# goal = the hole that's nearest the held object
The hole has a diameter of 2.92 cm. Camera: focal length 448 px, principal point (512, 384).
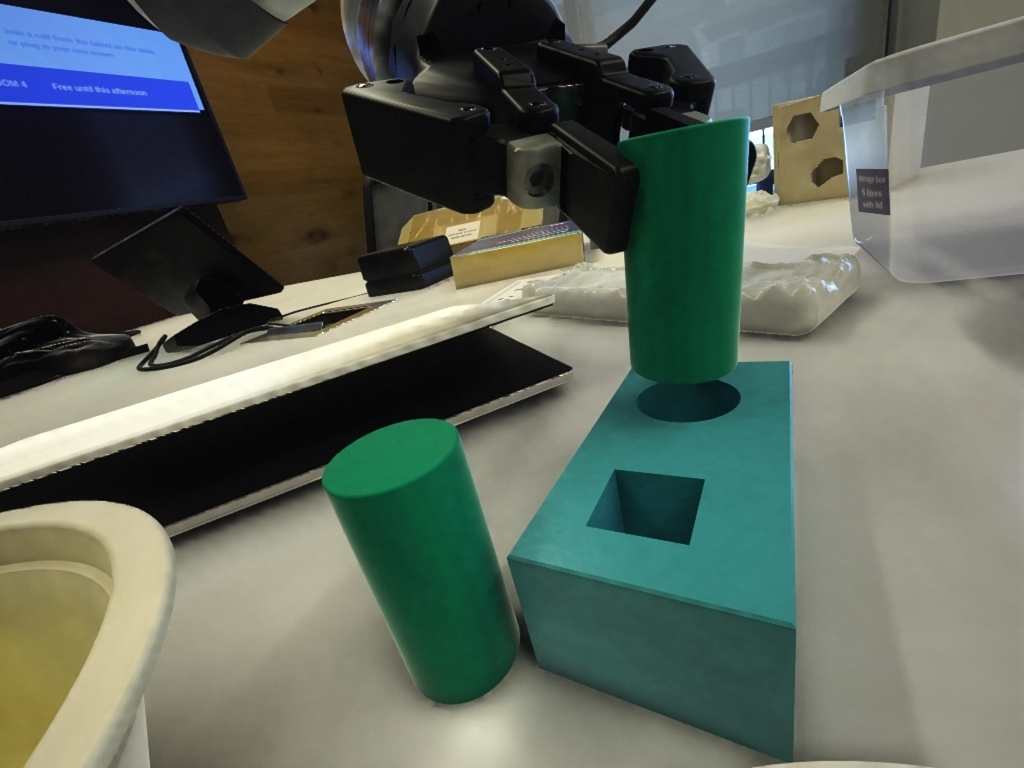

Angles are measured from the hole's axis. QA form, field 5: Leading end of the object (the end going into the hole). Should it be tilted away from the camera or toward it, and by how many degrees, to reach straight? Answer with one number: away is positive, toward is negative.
-2°
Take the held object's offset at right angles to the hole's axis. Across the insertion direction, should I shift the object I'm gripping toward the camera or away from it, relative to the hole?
I should shift it away from the camera.
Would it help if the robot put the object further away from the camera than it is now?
Yes
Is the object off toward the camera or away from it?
toward
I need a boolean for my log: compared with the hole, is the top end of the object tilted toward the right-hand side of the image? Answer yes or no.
yes
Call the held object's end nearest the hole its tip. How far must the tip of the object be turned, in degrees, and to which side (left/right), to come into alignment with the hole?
4 degrees, right
